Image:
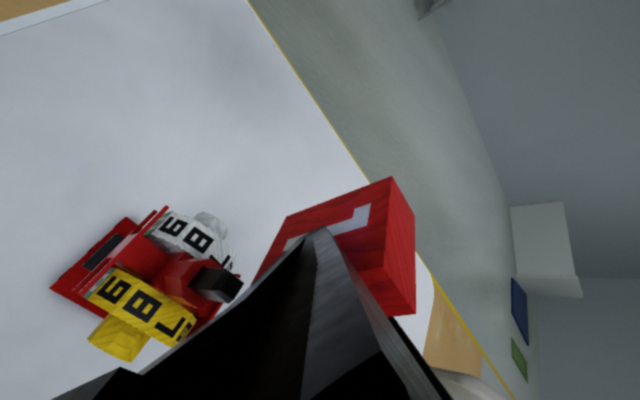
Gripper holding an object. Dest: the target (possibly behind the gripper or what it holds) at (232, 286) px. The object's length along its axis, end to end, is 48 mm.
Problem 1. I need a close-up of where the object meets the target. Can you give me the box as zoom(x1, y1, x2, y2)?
zoom(180, 190, 390, 400)
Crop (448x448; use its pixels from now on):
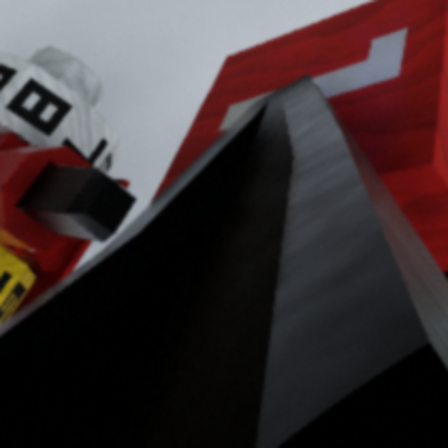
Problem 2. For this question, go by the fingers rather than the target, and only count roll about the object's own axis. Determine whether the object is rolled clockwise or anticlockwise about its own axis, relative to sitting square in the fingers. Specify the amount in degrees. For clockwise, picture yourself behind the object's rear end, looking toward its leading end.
1.4° anticlockwise
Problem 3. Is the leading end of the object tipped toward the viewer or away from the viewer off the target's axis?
Toward
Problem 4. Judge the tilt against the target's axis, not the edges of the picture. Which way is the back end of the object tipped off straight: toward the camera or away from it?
The back end is tipped away from the camera.
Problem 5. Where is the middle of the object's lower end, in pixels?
(220, 165)
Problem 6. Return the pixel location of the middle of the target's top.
(112, 205)
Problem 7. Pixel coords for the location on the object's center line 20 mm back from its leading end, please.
(311, 140)
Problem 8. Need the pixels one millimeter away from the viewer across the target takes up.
4.1
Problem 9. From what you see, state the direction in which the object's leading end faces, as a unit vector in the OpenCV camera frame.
[-0.80, 0.32, 0.50]
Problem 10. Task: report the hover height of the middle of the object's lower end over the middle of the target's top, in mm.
37.6
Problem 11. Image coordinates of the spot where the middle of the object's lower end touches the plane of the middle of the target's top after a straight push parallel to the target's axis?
(114, 163)
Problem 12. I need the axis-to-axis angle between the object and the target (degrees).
15.2
